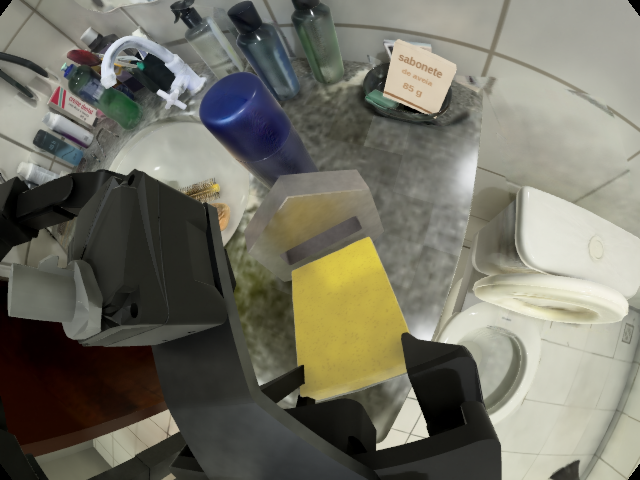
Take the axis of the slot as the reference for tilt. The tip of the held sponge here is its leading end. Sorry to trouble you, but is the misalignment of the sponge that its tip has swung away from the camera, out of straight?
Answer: Yes
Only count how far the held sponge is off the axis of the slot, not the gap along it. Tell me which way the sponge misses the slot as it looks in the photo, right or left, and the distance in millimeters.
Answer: Right, 3.6 millimeters
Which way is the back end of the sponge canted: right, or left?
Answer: It's canted left.
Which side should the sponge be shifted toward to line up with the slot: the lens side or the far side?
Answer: the lens side
